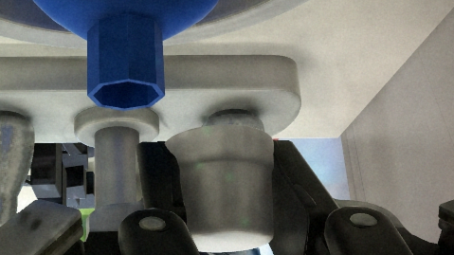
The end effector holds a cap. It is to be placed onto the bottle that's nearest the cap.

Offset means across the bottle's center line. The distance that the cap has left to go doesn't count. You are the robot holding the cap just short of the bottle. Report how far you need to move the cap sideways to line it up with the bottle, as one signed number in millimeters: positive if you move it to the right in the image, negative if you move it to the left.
-21.8 mm
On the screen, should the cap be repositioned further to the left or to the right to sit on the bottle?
It should be repositioned further to the left.
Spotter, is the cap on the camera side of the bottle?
Yes
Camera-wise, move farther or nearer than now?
Farther
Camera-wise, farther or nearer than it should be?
Nearer
